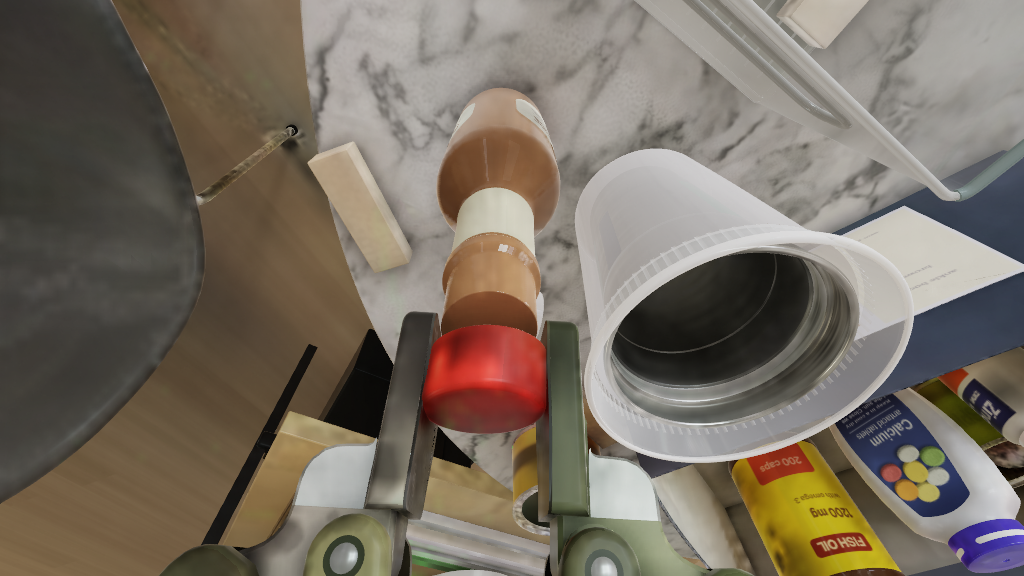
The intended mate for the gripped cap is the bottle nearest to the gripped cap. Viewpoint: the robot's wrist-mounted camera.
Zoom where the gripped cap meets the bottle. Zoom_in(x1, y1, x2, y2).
zoom_in(370, 230, 600, 460)
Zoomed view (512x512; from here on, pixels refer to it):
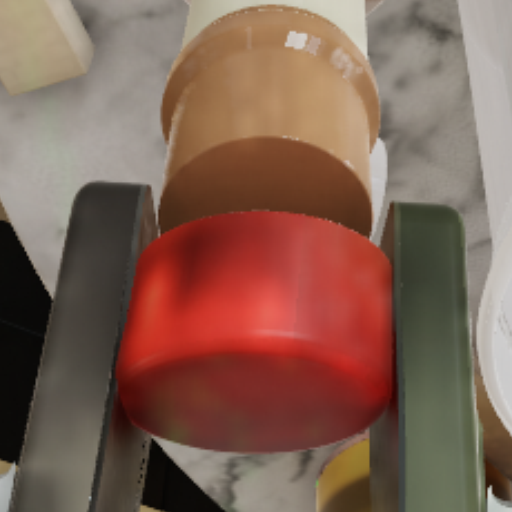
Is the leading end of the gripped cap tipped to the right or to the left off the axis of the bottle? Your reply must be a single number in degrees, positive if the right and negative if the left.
1
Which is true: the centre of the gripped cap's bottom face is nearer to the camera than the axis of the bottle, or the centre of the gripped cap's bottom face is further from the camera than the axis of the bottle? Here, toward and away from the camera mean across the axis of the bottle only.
Nearer
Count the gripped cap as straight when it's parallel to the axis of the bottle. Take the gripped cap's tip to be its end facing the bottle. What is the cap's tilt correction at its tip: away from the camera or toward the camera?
The tip needs 18° away from the camera.
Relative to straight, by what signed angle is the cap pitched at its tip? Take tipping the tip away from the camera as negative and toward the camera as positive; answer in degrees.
+18°
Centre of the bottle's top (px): [266, 225]
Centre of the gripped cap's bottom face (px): [264, 282]
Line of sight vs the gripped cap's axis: 62°
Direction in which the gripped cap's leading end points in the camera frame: [0.01, -0.79, 0.61]
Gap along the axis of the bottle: 10.3 mm
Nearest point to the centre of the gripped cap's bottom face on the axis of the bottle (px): [264, 295]
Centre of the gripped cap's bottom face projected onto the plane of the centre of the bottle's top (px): [265, 212]
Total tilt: 18°
